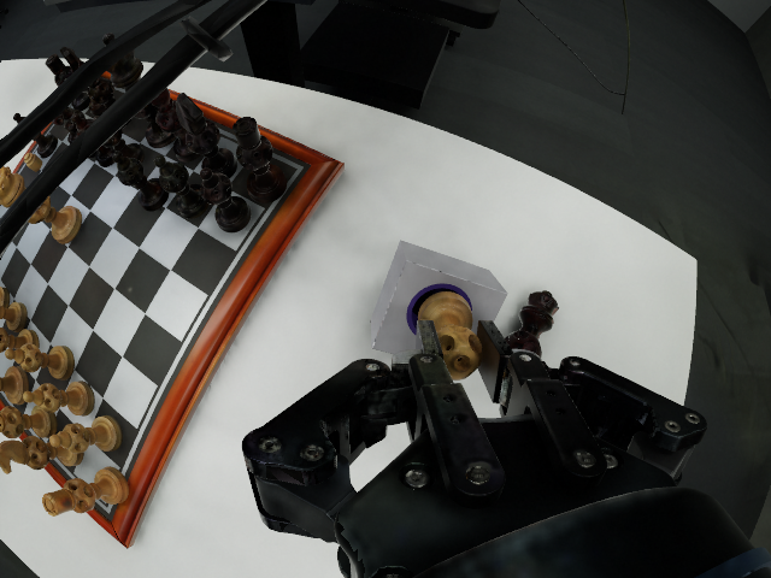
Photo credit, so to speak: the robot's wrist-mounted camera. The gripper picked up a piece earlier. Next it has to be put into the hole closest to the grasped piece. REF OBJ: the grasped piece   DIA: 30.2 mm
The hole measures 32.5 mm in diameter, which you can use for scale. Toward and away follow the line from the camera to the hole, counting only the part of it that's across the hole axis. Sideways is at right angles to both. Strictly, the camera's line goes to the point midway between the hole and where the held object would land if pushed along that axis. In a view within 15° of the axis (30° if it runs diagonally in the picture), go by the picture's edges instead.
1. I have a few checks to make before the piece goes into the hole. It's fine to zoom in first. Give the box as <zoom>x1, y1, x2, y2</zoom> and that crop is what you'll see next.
<zoom>370, 250, 530, 410</zoom>
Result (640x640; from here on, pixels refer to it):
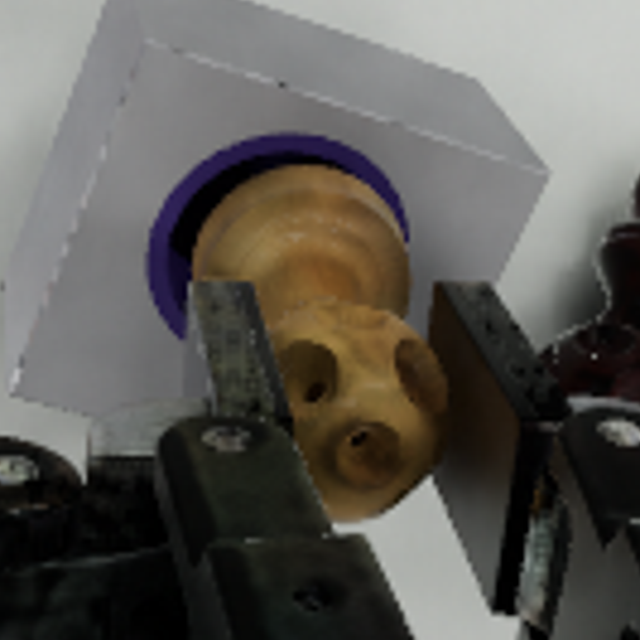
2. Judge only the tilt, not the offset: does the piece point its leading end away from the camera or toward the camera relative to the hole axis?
Away
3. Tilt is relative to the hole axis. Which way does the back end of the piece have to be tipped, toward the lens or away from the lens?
Away from the lens
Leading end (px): x=298, y=266
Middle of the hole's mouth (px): x=279, y=256
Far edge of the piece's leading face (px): x=331, y=356
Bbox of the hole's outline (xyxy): [166, 152, 389, 353]
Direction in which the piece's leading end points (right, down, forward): [0.01, -0.31, 0.95]
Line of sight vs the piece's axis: 24°
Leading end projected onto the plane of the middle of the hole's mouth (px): x=293, y=252
